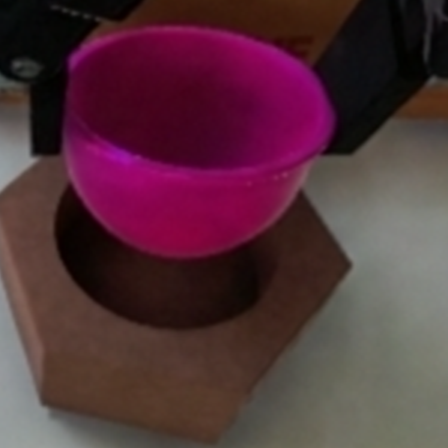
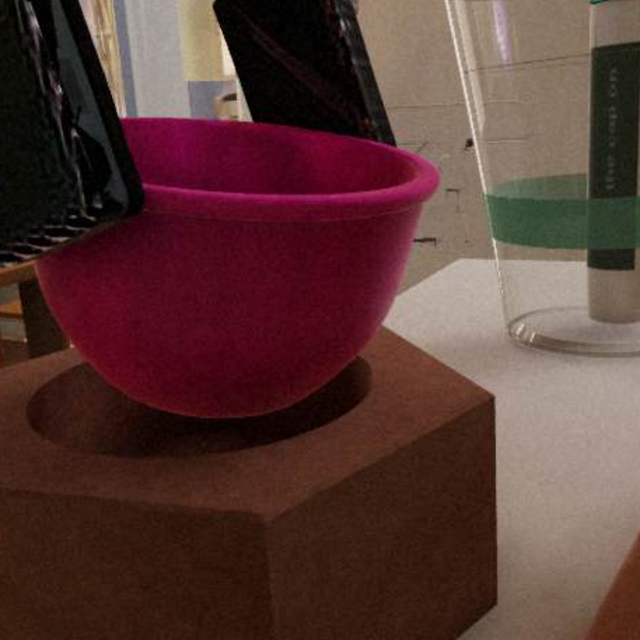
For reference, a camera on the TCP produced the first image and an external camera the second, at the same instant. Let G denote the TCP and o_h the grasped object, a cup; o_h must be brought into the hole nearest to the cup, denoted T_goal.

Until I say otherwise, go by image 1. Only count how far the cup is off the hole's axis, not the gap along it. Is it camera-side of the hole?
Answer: No.
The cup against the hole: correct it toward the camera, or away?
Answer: toward the camera
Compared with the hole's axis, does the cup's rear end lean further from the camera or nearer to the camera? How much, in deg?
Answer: 12.1° further
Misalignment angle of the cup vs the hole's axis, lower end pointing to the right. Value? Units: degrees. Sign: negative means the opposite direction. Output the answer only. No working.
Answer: 3.3
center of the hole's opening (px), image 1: (165, 229)
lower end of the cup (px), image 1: (170, 210)
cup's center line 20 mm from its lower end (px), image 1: (182, 145)
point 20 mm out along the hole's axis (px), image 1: (178, 179)
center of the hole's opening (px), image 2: (199, 382)
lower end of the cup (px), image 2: (209, 366)
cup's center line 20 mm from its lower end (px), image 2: (218, 246)
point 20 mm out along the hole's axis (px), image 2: (186, 263)
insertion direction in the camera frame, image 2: [0.10, 0.97, 0.23]
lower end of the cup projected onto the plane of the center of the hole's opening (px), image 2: (211, 387)
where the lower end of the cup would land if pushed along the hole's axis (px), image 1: (168, 218)
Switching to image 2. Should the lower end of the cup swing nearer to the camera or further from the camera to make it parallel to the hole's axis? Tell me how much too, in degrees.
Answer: 8.5° nearer
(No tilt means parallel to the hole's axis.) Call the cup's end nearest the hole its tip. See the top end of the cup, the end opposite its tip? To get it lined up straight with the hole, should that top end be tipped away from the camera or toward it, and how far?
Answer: Away from the camera, 8.5 degrees.
